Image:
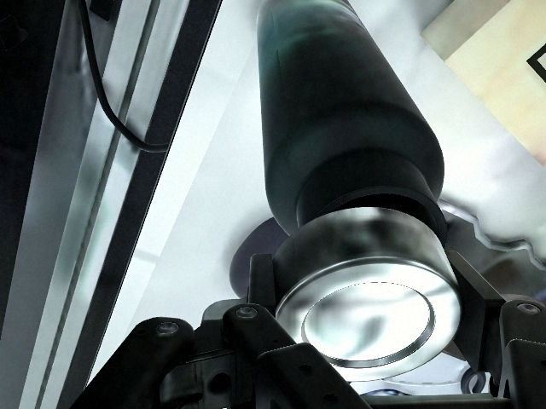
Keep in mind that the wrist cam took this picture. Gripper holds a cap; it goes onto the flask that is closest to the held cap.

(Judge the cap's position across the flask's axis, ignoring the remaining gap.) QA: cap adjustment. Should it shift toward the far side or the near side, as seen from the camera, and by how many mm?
Near side, 2.0 mm

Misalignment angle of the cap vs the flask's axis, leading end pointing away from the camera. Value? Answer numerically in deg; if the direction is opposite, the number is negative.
-1.7

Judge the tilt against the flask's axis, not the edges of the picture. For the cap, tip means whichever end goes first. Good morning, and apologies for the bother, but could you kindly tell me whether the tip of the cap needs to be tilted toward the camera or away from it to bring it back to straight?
Away

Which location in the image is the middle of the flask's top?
(374, 246)

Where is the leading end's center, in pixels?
(355, 274)

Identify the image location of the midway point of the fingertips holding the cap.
(350, 272)

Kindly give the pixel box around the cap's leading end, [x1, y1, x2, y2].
[268, 205, 444, 329]

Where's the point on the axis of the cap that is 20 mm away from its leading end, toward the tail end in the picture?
(366, 323)

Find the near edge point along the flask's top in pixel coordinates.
(359, 189)

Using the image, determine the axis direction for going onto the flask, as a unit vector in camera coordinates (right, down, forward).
[-0.04, -0.58, 0.81]

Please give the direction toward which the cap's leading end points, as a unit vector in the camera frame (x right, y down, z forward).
[-0.03, -0.61, 0.79]

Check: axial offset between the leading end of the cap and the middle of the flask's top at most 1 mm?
No

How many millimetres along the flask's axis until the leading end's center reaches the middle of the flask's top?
8.3 mm

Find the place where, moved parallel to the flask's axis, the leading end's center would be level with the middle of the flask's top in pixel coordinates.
(351, 257)
